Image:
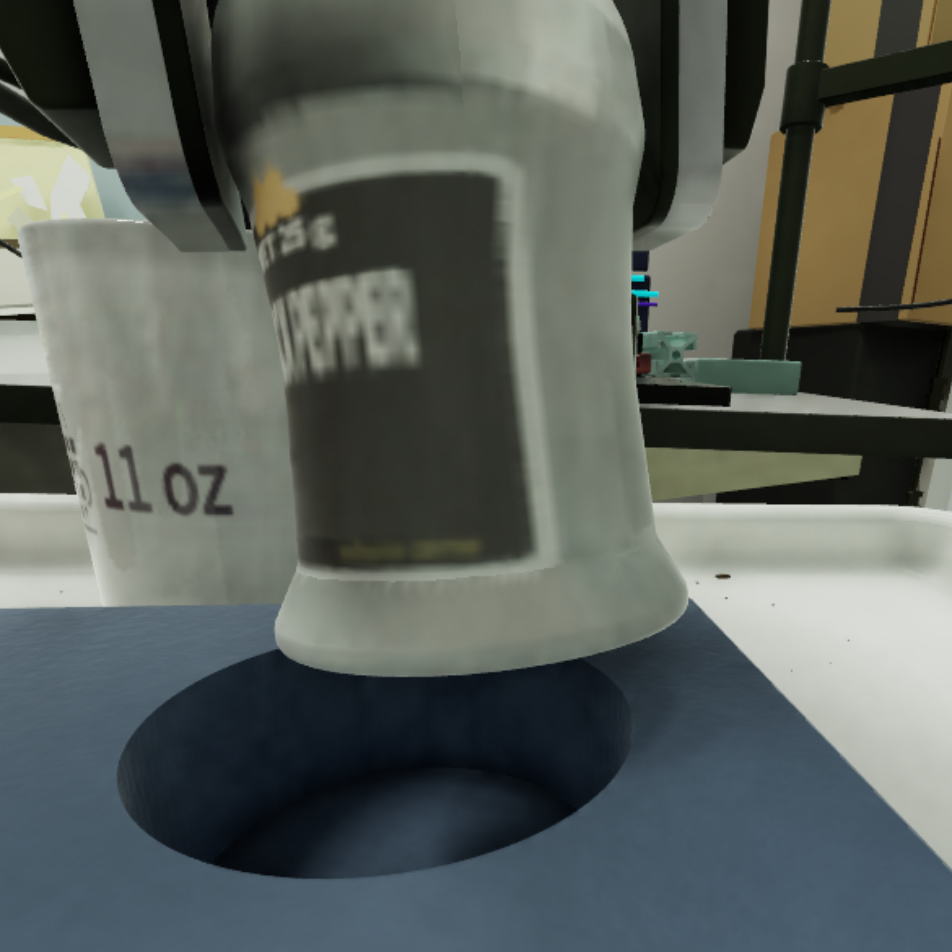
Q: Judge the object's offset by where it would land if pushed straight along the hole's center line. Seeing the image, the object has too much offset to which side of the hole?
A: The right
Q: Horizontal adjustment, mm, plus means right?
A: -10 mm
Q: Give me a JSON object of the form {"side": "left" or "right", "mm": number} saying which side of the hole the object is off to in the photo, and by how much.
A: {"side": "right", "mm": 10}
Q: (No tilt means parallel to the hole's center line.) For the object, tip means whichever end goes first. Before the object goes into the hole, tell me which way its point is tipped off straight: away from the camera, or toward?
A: Toward
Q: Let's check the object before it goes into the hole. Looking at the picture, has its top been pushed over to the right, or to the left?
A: Left
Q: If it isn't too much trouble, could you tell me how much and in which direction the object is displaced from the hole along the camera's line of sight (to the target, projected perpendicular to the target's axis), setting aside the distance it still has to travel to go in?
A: 7 mm away from the camera
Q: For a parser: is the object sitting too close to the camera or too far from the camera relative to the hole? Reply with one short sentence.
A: It is too far from the camera.
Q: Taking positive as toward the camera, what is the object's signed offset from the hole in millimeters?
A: -7 mm
